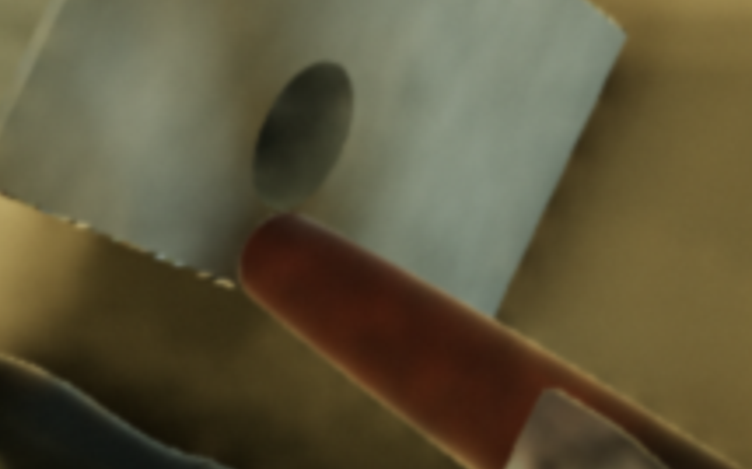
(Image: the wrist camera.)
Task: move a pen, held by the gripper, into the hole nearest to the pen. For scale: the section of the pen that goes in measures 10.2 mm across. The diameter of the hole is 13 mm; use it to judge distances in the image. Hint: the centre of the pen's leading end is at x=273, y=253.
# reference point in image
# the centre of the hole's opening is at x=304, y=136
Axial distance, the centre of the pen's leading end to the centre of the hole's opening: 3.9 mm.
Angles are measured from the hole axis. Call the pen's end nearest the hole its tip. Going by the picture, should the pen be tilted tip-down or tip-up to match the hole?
tip-down
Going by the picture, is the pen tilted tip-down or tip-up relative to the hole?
tip-up
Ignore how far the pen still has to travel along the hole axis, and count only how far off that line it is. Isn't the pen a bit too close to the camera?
Yes
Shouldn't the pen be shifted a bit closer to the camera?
No
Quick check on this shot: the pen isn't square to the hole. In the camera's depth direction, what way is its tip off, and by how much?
Away from the camera, 12.8°
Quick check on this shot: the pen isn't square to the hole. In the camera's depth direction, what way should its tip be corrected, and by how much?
Toward the camera, 12.8°
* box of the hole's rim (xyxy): [252, 61, 353, 209]
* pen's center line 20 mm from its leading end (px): x=435, y=360
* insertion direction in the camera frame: [-0.78, -0.35, 0.52]
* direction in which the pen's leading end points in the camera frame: [-0.62, -0.35, 0.70]
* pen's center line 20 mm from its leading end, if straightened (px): x=475, y=353
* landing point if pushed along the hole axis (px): x=236, y=234
